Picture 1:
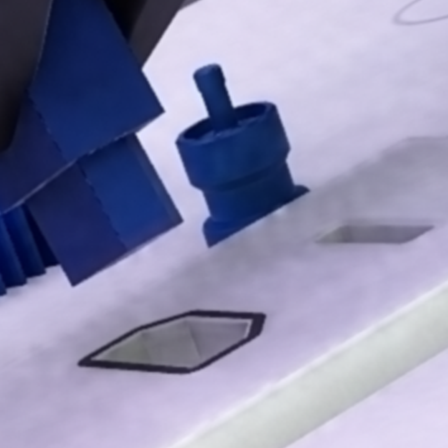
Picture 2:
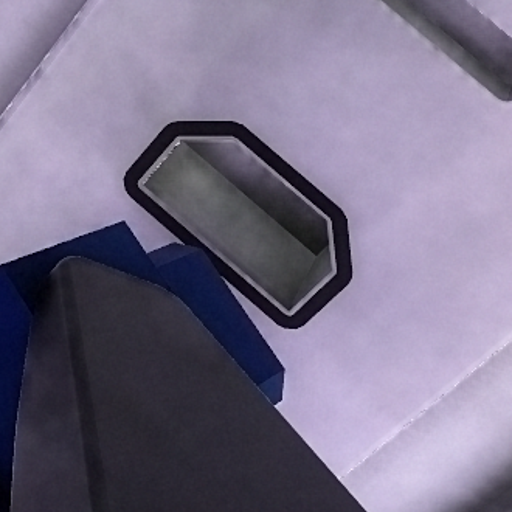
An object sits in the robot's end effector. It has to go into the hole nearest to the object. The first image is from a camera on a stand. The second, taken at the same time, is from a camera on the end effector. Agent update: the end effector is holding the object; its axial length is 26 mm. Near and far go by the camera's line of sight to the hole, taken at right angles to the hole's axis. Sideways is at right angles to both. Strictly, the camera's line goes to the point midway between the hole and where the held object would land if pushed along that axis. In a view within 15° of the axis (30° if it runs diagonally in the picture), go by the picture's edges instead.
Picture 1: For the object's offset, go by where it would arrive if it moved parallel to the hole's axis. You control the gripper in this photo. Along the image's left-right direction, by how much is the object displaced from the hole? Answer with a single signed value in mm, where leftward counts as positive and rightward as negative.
+2 mm
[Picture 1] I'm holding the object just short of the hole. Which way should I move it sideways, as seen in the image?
Right.
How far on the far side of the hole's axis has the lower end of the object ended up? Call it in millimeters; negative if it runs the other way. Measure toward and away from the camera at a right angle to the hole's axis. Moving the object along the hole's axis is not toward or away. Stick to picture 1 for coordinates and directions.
-5
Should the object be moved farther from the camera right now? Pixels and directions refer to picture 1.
Yes
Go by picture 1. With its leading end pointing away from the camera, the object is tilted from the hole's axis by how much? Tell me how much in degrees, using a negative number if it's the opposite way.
-15.5
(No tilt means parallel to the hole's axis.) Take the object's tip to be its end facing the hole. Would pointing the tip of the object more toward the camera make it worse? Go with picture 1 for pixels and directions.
Yes
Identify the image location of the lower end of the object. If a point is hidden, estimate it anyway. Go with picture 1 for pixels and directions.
(130, 253)
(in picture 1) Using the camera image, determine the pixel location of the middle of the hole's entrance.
(180, 340)
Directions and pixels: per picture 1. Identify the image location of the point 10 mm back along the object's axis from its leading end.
(82, 166)
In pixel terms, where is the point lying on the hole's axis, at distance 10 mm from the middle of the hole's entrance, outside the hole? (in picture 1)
(148, 253)
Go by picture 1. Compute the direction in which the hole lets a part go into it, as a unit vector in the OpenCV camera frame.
[0.35, 0.87, 0.34]
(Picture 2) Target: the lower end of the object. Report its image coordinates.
(212, 330)
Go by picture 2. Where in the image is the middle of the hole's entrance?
(246, 215)
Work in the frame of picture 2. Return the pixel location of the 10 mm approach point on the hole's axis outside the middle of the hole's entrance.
(215, 263)
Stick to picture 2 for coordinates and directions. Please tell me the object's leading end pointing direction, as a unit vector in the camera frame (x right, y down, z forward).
[0.60, -0.15, 0.79]
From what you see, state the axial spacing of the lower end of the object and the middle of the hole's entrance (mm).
12
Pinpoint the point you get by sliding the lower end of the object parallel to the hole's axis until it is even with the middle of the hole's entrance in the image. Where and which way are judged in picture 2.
(249, 268)
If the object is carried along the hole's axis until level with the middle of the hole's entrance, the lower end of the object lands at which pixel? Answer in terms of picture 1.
(170, 359)
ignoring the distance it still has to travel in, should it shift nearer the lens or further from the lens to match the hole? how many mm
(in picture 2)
nearer the lens, 5 mm
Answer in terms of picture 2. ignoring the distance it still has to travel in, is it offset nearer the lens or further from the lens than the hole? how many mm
further from the lens, 5 mm
